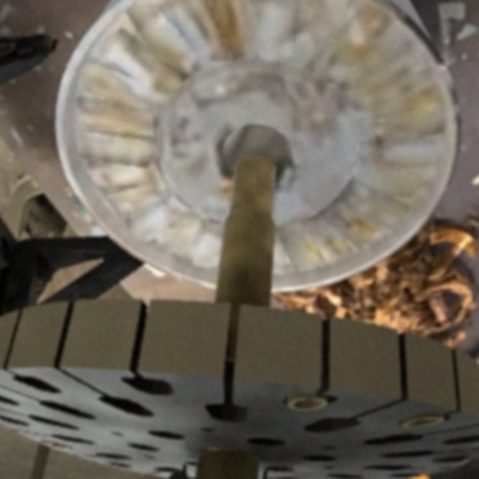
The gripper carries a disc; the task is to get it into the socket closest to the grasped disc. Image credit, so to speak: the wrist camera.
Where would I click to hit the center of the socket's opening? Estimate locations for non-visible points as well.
[256, 157]
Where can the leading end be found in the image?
[255, 168]
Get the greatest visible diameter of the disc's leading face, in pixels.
41
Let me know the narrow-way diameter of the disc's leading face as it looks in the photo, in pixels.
26
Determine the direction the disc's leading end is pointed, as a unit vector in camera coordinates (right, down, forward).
[0.06, -0.74, 0.67]
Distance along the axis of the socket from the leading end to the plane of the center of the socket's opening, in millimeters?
2.1 mm
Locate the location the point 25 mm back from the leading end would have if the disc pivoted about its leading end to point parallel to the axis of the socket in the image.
[252, 221]
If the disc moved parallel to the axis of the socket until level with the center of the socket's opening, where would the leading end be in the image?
[255, 164]
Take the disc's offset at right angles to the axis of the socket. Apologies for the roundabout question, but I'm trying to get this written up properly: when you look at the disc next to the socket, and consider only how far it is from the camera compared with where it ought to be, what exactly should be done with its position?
Move it closer to the camera
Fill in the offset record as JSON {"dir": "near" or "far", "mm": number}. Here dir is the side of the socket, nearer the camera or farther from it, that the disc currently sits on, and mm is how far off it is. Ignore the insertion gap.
{"dir": "far", "mm": 2.6}
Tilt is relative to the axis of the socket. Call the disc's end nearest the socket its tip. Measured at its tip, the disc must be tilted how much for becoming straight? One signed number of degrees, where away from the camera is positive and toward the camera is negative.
+12.6°
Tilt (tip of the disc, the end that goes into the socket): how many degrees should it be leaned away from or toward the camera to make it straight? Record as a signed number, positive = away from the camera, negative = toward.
12.6°
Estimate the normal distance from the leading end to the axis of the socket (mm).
2.7
